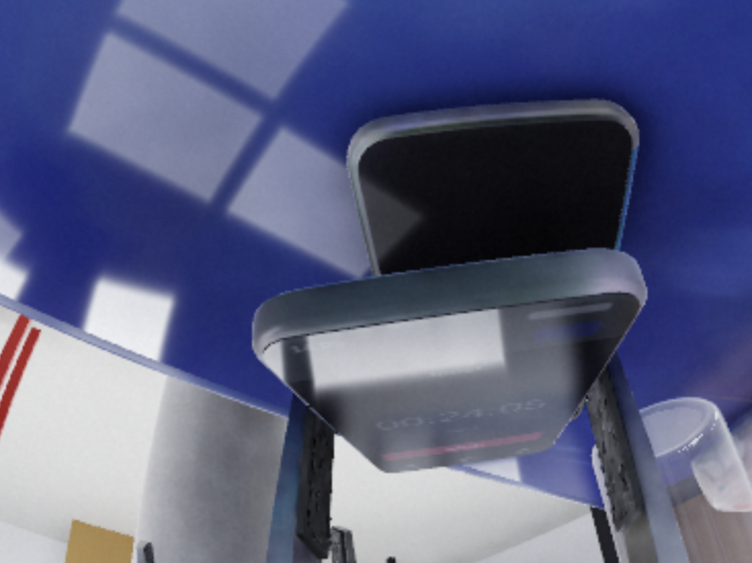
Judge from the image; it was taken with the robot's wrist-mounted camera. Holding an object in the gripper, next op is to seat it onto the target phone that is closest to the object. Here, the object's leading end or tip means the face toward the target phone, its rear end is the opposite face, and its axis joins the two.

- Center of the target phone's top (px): [501, 326]
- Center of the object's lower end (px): [458, 392]
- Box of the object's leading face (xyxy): [237, 239, 648, 454]
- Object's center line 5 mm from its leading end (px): [460, 408]
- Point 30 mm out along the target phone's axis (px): [517, 395]
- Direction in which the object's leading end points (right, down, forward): [-0.14, -0.91, 0.38]
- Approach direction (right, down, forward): [-0.13, -0.77, 0.62]
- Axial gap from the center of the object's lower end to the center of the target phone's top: 29.1 mm
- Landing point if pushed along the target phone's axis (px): [447, 323]
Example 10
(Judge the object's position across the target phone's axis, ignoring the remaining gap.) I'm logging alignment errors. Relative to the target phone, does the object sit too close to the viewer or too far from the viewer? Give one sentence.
It sits too close to the viewer.
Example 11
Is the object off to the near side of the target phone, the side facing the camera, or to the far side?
near
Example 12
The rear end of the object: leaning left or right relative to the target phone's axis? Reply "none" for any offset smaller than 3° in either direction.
none
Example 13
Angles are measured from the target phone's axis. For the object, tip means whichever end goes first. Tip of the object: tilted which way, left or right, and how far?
2° to the right
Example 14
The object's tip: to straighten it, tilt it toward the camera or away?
Away, by 16°.
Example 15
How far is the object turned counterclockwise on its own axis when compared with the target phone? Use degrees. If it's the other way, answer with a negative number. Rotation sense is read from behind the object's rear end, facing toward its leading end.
1
